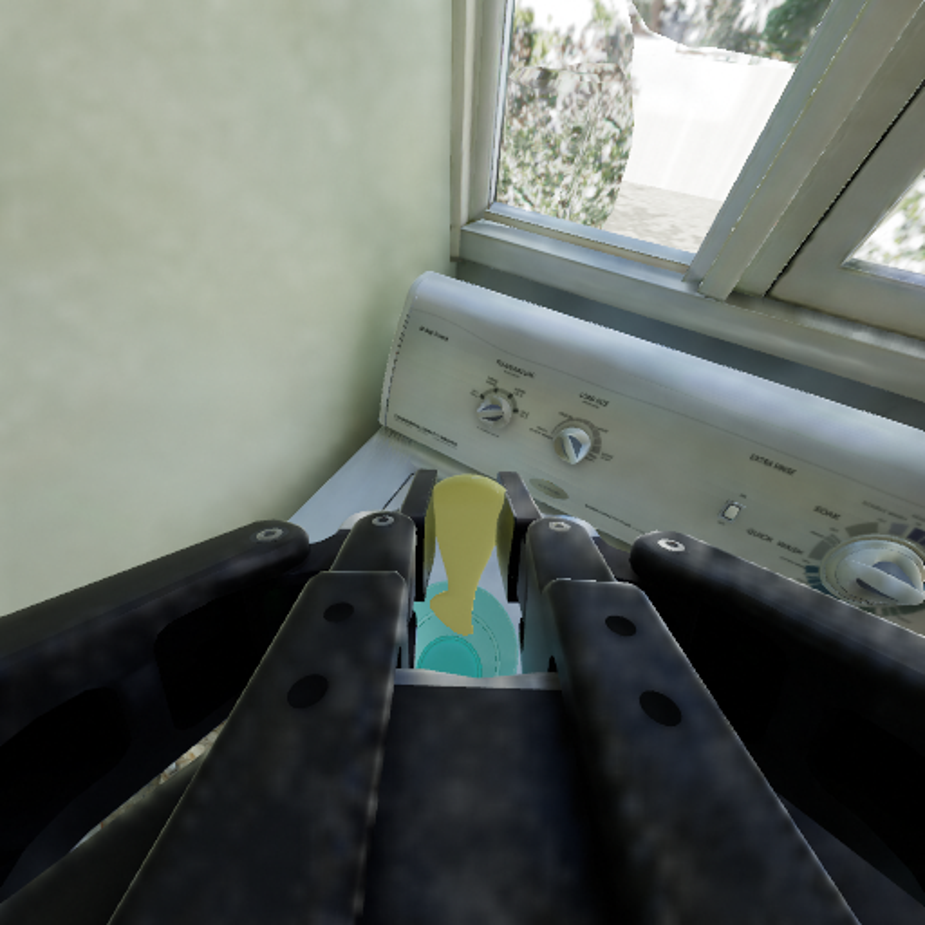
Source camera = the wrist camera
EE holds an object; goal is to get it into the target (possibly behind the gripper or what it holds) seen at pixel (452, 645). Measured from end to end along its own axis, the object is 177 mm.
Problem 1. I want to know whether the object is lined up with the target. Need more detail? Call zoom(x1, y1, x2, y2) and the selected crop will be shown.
zoom(320, 510, 610, 800)
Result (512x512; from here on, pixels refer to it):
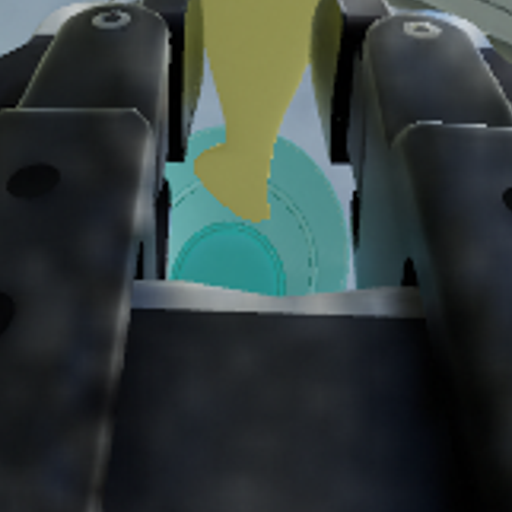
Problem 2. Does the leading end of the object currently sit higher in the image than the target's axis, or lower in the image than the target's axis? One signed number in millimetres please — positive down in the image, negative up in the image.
-5.7
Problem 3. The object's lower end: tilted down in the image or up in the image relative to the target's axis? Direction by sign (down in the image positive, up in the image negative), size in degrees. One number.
0.4
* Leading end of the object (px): [253, 220]
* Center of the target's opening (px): [234, 240]
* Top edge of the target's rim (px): [235, 127]
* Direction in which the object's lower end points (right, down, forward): [-0.03, 0.61, 0.79]
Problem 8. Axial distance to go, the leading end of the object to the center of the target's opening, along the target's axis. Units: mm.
Hard to tell when looking along the axis: about 0 to 20 mm. A side view would settle it.
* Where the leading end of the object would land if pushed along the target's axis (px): [252, 223]
